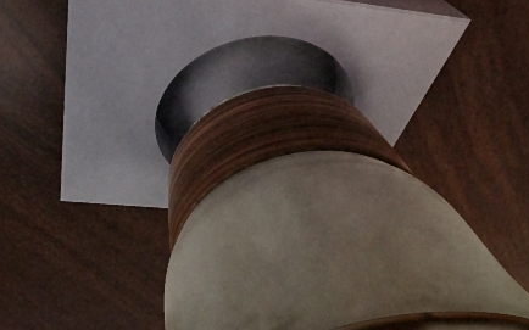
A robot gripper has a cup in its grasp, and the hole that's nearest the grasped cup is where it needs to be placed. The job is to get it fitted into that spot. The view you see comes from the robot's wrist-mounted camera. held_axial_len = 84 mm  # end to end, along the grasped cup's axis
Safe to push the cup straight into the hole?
No. Tilt the cup's back end 8 degrees away from the camera, pivoting on its leading end. Shift the cup 5.7 mm toward the camera. Then push it straight in.
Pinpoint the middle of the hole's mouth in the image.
(254, 123)
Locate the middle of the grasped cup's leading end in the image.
(269, 168)
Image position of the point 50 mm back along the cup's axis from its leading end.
(319, 300)
